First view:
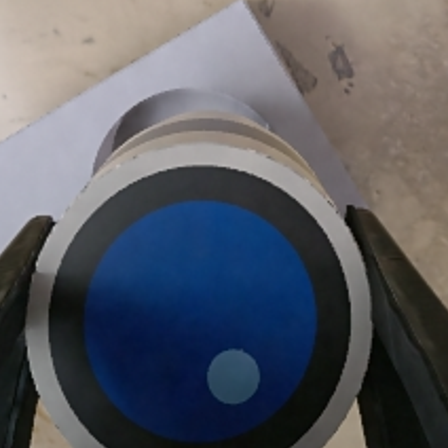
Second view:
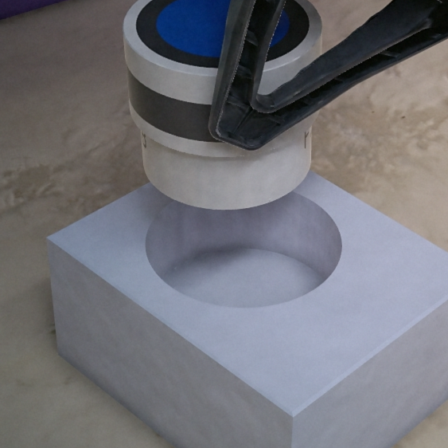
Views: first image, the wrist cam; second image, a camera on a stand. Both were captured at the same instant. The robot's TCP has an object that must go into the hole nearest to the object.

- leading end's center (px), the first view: (207, 210)
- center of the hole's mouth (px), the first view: (190, 187)
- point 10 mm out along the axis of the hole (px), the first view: (188, 200)
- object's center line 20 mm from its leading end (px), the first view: (205, 246)
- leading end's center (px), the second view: (227, 159)
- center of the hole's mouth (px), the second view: (244, 241)
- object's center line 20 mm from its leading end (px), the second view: (226, 102)
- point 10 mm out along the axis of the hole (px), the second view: (245, 215)
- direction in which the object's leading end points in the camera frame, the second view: [-0.06, 0.79, 0.61]
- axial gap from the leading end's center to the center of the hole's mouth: 27 mm
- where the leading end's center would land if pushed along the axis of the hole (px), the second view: (227, 231)
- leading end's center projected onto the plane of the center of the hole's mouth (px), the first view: (210, 174)
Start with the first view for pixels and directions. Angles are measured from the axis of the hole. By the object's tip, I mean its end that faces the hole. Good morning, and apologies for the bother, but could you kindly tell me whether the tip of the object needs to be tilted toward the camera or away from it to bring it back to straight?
Toward
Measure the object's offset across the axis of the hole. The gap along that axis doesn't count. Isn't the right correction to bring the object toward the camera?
No
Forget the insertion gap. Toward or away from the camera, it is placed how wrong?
Too much toward the camera
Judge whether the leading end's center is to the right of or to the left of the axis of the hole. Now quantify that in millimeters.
5 mm right
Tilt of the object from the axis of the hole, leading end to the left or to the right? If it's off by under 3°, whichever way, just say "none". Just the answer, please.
none
